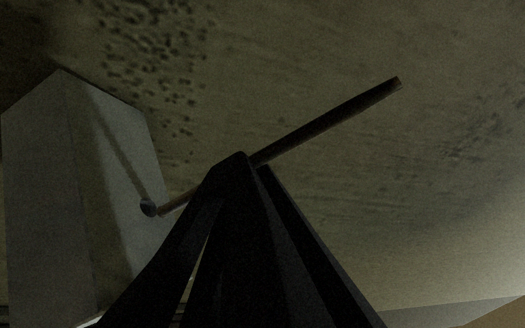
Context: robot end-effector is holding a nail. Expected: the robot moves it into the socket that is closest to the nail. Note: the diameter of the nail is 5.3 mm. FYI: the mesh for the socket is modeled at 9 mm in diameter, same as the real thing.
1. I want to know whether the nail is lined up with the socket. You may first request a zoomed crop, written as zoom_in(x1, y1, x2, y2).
zoom_in(120, 160, 220, 260)
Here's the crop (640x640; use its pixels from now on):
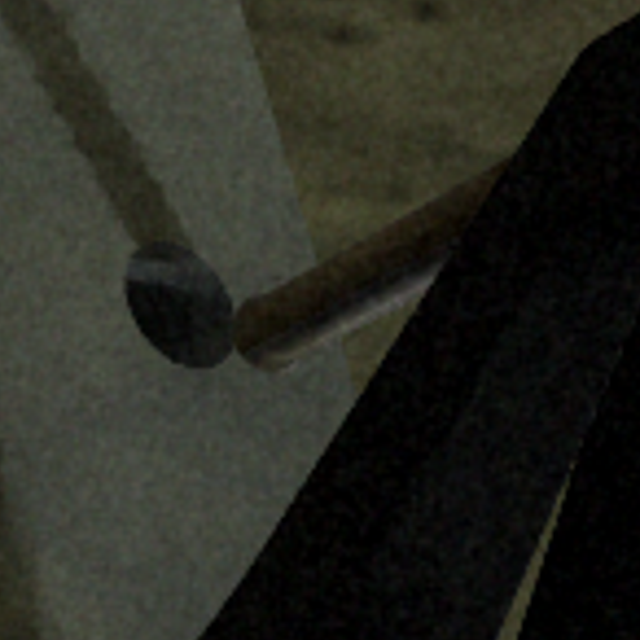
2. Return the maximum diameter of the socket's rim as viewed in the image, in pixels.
141 px
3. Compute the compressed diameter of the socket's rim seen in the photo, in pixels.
94 px
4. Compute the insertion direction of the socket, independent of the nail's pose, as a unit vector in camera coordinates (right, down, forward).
[-0.86, 0.48, 0.19]
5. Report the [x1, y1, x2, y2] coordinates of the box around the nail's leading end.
[222, 300, 295, 379]
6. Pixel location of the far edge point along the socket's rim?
(222, 283)
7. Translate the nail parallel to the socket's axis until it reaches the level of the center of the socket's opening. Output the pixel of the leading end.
(223, 360)
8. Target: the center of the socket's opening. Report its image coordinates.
(182, 304)
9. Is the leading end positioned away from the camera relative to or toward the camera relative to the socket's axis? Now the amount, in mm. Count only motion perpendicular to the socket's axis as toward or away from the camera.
away, 0.6 mm
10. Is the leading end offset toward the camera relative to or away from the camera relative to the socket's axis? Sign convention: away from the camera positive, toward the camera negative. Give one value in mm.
0.6
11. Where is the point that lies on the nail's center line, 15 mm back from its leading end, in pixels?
(413, 255)
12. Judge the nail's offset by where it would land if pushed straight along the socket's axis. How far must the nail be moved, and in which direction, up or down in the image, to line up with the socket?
4.4 mm up
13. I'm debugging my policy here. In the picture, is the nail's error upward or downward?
Downward
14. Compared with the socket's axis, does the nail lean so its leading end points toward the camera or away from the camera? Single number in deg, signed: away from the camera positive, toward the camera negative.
14
